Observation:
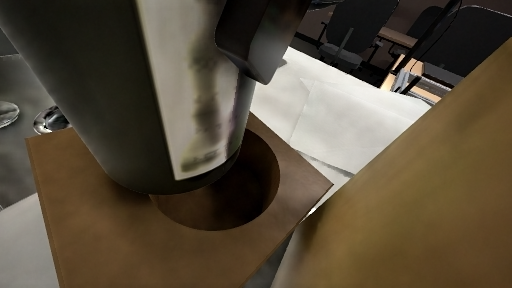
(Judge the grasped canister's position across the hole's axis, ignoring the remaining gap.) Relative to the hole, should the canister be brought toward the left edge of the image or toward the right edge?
It should be brought toward the right edge.
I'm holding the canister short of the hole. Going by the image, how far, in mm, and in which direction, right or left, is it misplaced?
19.8 mm, left
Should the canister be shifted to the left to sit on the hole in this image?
No
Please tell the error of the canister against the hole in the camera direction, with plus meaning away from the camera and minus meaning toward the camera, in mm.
+13.8 mm
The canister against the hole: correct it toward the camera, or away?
toward the camera
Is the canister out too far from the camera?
Yes
